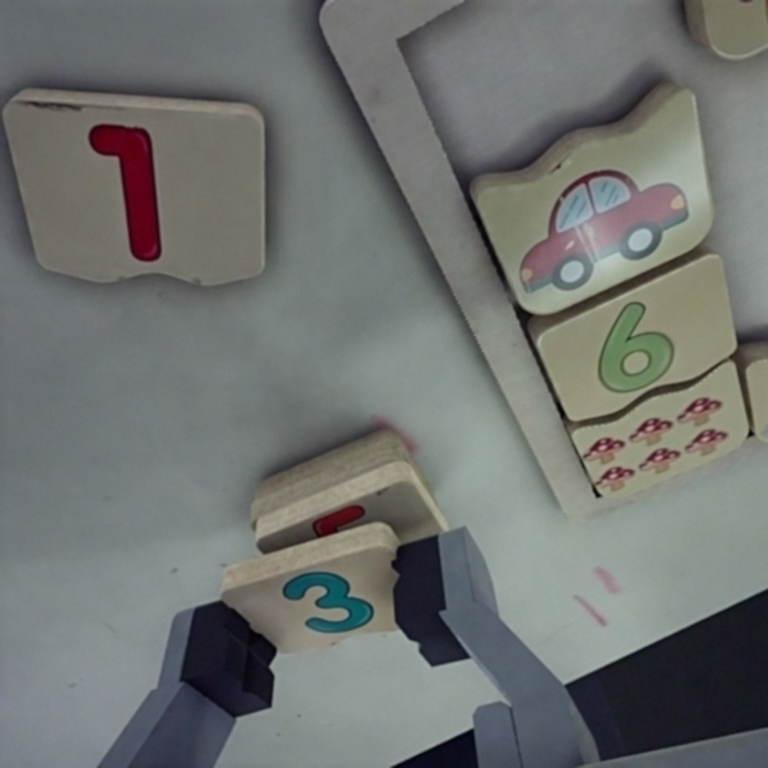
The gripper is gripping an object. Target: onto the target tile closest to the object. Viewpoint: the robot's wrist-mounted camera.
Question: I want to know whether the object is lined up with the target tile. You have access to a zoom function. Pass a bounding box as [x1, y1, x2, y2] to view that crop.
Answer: [170, 378, 560, 768]
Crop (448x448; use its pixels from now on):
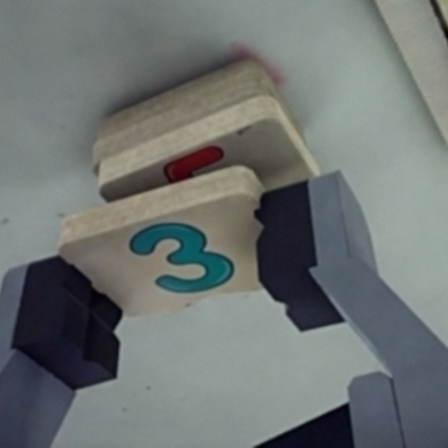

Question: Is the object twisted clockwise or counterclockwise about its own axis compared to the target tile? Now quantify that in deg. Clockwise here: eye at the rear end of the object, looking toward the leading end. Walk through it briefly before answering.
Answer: Across its leading end, its midline runs from x=97, y=259 to x=277, y=208
Matched to the target tile, that would run from x=98, y=260 to x=276, y=206
So it's rolled about 2° clockwise
Answer: 2° clockwise

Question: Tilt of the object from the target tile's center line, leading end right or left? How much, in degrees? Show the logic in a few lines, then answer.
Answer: Leading end at x=185, y=234
10 mm back along its center line: x=183, y=286
If it were straight, that would be at x=188, y=284
The difference has a component of 4.9 px left
At about 5.99 px/mm, that's 4.9 / 5.99 = 0.8 mm
Its rear end leans asin(0.8 / 10) = 5° that way, so its leading end points right
Answer: 5° right

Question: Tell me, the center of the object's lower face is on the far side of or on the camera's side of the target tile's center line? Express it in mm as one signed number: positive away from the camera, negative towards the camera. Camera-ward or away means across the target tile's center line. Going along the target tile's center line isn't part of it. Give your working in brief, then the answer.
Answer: Leading end at x=185, y=234, target tile at x=216, y=195
Gap along the axis ≈ 6.3 mm
Pushed straight on, it lands at x=182, y=205
Its miss has a component of 5.6 px away from the camera
Scale that way ≈ 3.39 px/mm
Offset = 5.6 / 3.39 = 1.7 mm
Answer: 1.7

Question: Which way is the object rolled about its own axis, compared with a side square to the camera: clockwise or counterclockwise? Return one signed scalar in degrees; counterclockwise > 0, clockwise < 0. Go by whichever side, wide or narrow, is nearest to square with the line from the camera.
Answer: 26

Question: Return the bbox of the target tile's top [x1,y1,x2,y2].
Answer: [101, 122, 321, 255]

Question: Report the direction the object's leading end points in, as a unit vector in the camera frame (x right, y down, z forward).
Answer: [-0.04, -0.64, 0.77]
